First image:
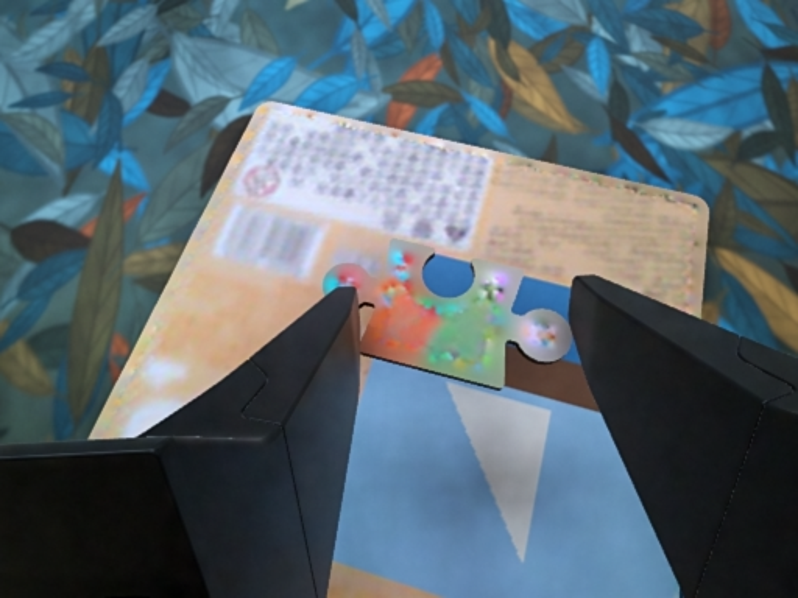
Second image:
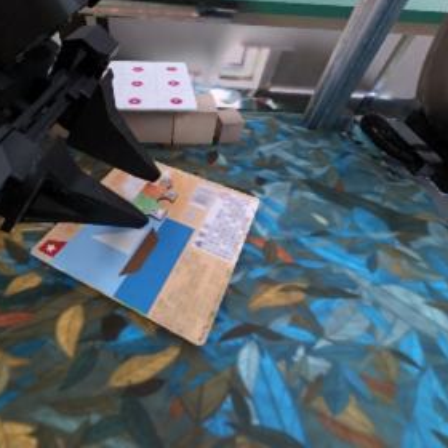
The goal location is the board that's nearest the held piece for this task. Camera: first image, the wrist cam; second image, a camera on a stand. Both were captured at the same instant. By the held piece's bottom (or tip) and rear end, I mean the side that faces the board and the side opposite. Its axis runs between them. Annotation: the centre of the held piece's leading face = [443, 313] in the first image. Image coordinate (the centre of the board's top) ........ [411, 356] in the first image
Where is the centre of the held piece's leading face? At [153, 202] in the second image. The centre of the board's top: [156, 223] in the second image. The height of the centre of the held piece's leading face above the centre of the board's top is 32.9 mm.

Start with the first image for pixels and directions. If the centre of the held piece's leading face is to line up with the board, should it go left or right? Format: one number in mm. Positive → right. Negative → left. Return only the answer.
-6.5
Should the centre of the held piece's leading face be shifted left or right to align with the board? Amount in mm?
left, 6.5 mm
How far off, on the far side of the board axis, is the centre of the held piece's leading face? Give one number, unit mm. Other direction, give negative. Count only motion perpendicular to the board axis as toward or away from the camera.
-0.3
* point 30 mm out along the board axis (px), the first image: [413, 314]
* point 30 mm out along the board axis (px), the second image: [156, 199]
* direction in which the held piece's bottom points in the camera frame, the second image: [-0.01, 0.64, 0.77]
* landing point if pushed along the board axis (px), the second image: [153, 228]
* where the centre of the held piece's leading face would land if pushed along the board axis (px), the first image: [436, 360]
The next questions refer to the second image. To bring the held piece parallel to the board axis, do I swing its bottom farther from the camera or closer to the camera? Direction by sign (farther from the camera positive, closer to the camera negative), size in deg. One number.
1
